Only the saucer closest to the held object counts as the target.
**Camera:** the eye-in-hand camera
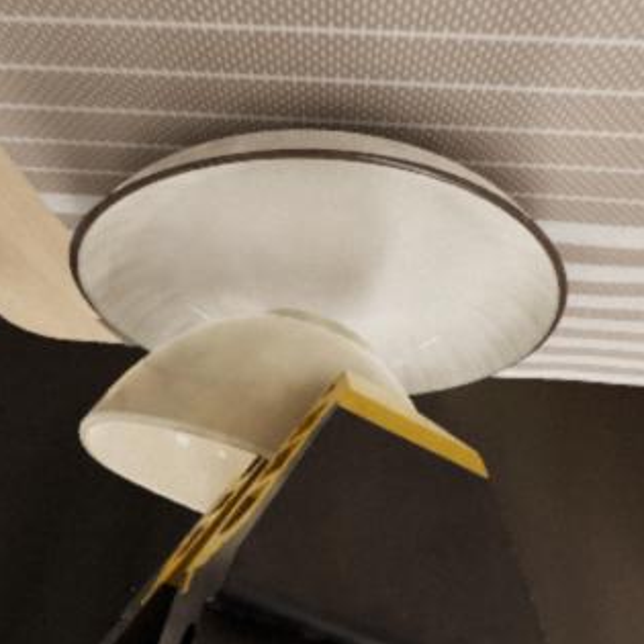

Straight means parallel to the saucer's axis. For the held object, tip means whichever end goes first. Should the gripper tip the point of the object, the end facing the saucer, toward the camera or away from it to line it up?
Toward the camera
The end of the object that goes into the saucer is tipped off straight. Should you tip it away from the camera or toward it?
toward
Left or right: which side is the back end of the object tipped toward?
Left
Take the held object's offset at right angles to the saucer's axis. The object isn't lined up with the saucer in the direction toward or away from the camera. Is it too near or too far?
Too far
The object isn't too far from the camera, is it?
Yes, it is.
